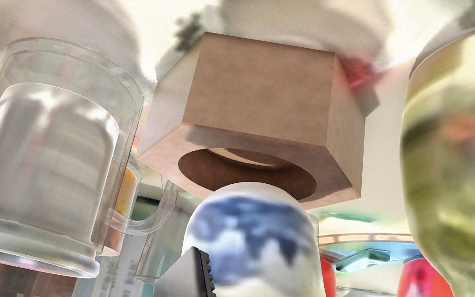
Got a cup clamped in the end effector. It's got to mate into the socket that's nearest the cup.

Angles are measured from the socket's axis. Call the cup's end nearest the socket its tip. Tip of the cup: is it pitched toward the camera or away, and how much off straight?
Away, 17°

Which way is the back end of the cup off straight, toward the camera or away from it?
Toward the camera, by 17°.

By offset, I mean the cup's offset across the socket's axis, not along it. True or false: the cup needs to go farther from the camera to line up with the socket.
False

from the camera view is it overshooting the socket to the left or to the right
to the right

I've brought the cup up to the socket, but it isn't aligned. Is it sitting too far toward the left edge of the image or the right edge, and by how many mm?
The right edge, 4 mm

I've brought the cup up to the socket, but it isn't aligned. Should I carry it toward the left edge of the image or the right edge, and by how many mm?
The left edge, 4 mm

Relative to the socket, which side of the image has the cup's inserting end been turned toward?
Left
